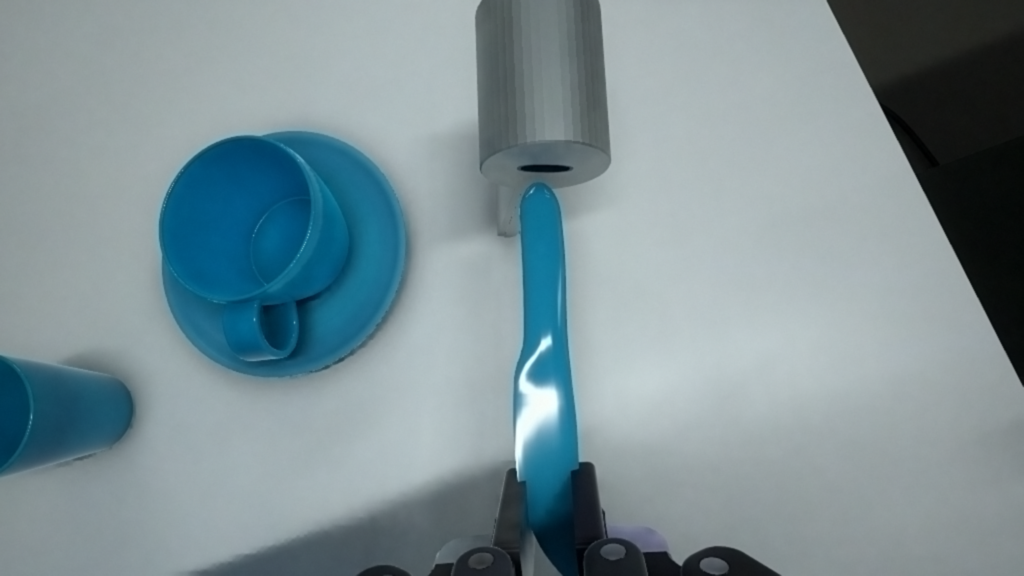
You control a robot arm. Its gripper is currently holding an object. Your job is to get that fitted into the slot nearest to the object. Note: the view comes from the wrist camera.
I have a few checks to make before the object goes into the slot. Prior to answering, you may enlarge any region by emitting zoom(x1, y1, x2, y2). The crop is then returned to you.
zoom(450, 100, 680, 330)
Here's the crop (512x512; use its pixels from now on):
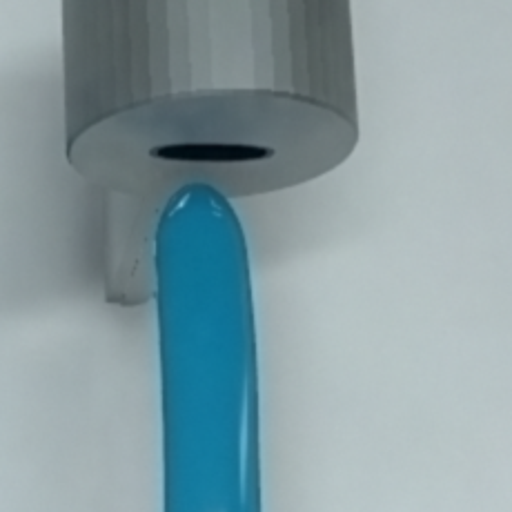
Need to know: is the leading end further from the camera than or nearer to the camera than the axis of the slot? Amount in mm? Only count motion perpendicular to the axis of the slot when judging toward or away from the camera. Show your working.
Leading end at [197, 186], slot at [212, 152]
Gap along the axis ≈ 2.5 mm
Pushed straight in, it lands at [196, 167]
Its miss has a component of 13.4 px further from the camera
Scale that way ≈ 2.83 px/mm
Offset = 13.4 / 2.83 = 4.7 mm
So: 4.7 mm further
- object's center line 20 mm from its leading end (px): [204, 338]
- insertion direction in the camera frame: [-0.04, -0.98, 0.17]
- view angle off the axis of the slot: 69 degrees
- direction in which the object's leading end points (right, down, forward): [-0.04, -0.98, 0.20]
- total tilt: 2 degrees
